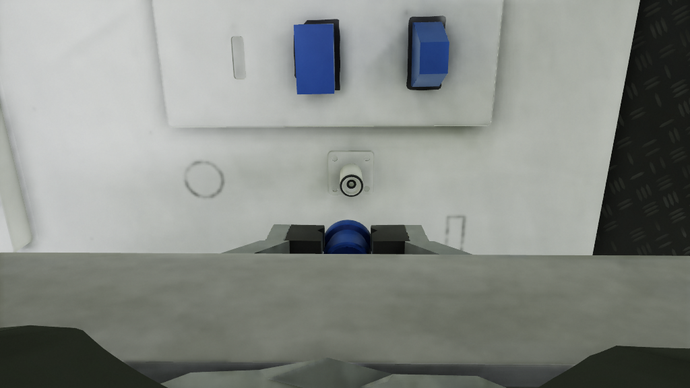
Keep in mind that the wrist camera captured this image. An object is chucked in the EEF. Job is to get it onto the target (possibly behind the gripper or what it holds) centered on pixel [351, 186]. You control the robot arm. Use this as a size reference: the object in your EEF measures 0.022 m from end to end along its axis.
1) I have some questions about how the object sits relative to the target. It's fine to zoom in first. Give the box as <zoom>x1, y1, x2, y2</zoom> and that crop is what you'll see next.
<zoom>280, 130, 430, 280</zoom>
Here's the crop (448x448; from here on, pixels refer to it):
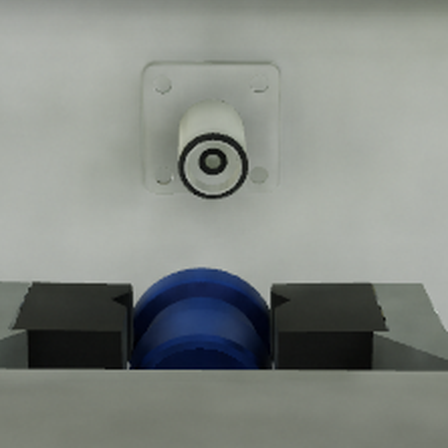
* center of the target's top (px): [213, 167]
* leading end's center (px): [201, 333]
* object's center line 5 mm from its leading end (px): [201, 355]
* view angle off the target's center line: 19°
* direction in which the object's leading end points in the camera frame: [0.01, -0.33, 0.94]
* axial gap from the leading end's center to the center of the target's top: 32.6 mm
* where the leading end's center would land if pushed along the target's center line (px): [198, 218]

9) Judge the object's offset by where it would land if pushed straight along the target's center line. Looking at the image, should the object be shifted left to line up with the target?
No

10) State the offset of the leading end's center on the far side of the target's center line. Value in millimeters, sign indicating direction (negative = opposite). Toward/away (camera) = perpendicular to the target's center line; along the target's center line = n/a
6.4

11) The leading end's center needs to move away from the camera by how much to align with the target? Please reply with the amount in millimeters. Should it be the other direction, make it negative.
-6.4

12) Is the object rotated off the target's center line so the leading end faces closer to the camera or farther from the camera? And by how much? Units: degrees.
0°
